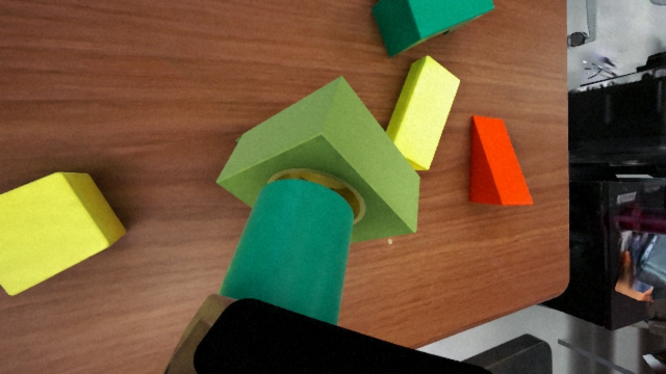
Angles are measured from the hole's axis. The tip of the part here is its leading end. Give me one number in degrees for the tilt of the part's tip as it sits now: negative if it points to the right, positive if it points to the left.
+2°
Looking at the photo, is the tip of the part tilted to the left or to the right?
To the left.
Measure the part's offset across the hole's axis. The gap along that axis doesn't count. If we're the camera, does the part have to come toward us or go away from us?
away from us
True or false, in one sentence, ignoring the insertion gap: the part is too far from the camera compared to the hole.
False, it is not too far from the camera.
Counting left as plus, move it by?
-2.2 mm
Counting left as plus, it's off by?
2.2 mm
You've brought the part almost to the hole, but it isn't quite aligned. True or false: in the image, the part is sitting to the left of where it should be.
True
